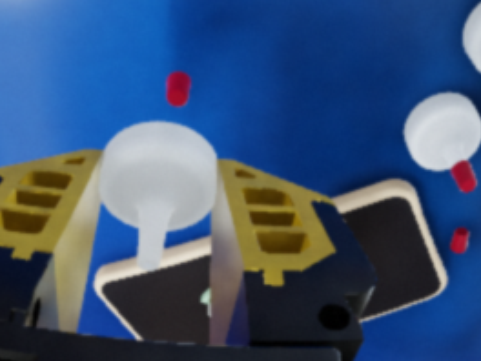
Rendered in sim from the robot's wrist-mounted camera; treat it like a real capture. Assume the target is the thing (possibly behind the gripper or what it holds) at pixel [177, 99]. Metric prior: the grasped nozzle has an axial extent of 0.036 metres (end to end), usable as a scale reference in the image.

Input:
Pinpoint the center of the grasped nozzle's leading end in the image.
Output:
(160,165)
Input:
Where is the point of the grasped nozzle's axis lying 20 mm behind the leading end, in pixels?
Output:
(154,217)
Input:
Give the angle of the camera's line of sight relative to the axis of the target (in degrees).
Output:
33
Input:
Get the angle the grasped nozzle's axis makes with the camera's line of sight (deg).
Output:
43
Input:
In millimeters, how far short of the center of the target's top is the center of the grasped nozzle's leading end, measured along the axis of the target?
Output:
35.1 mm
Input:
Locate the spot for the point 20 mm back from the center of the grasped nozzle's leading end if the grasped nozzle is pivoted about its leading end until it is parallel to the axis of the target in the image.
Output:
(154,214)
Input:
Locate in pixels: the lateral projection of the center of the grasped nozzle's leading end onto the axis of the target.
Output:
(171,167)
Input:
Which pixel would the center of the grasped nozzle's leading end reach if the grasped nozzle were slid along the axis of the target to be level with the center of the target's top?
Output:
(167,97)
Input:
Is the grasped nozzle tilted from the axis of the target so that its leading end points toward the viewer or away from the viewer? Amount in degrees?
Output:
4° toward
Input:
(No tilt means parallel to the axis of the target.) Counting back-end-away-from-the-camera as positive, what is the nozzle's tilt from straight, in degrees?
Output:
4 degrees
